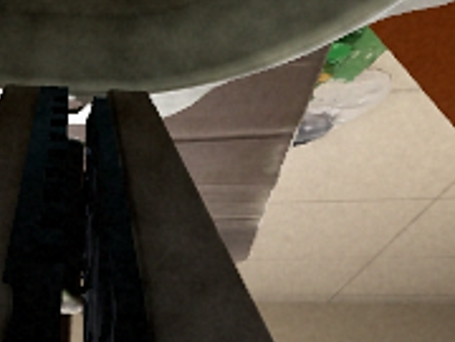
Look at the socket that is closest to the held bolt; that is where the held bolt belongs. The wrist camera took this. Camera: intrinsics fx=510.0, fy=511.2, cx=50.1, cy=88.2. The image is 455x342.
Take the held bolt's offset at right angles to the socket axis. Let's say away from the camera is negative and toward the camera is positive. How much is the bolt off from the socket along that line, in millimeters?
-3.0 mm

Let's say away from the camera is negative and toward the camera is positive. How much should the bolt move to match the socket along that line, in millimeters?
+3.0 mm
